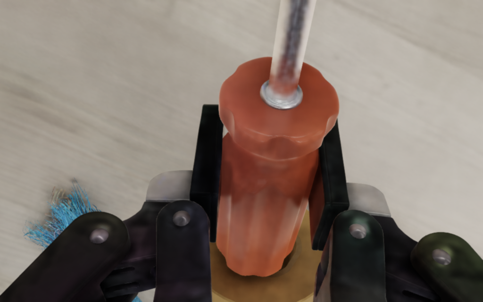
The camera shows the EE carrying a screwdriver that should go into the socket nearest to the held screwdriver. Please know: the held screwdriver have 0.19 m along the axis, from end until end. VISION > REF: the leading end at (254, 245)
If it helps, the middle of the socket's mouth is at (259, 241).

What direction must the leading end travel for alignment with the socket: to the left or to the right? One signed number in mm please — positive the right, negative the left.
1.9
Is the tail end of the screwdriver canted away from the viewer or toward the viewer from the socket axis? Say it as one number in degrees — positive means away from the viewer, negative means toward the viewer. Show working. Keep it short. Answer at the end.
Leading end at (254, 245)
50 mm back along its center line: (266, 174)
If it were straight, that would be at (272, 147)
The difference has a component of 23.7 px toward the viewer
At about 2.06 px/mm, that's 23.7 / 2.06 = 11.5 mm
Its tail end leans asin(11.5 / 50) = 13° that way, so its leading end points away from the viewer
=> -13
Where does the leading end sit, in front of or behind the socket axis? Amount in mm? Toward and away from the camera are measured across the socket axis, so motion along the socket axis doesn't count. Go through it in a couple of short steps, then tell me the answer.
Leading end at (254, 245), socket at (259, 241)
Gap along the axis ≈ 5.6 mm
Pushed straight in, it lands at (252, 253)
Its miss has a component of 13.4 px toward the viewer
Scale that way ≈ 1.96 px/mm
Offset = 13.4 / 1.96 = 6.8 mm
=> 6.8 mm in front
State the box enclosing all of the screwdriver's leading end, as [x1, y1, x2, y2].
[220, 215, 287, 277]
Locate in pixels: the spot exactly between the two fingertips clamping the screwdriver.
(267, 129)
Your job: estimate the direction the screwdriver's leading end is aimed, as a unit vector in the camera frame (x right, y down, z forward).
[-0.05, 0.60, 0.80]
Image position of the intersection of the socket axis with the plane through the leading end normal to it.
(261, 233)
